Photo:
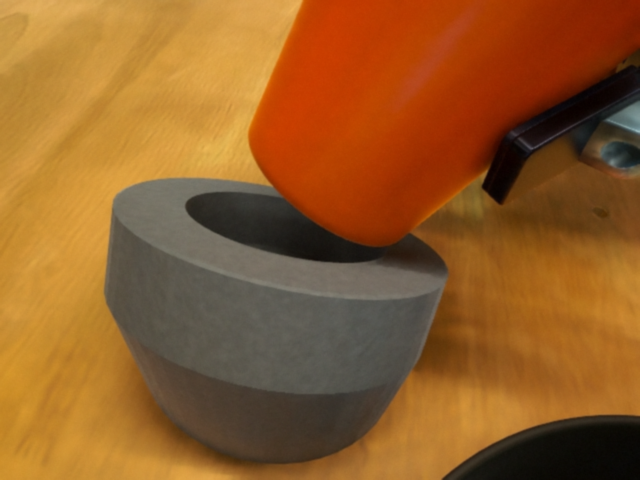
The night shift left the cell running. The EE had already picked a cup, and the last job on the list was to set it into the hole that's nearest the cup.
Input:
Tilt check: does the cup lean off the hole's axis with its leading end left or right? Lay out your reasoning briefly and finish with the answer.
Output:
Leading end at (323, 186)
50 mm back along its center line: (433, 42)
If it were straight, that would be at (365, 13)
The difference has a component of 68.5 px right
At about 3.71 px/mm, that's 68.5 / 3.71 = 18.5 mm
Its tail end leans asin(18.5 / 50) = 22° that way, so its leading end points left
Final answer: left
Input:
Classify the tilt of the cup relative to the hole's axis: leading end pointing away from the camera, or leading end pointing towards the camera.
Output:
away
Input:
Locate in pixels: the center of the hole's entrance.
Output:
(289, 221)
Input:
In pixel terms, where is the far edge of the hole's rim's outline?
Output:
(296, 201)
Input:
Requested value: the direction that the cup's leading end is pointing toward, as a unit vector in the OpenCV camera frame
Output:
[-0.56, 0.69, 0.45]
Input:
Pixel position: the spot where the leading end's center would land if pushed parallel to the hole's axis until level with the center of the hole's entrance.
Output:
(312, 229)
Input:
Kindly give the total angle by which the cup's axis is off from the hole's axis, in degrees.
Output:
26
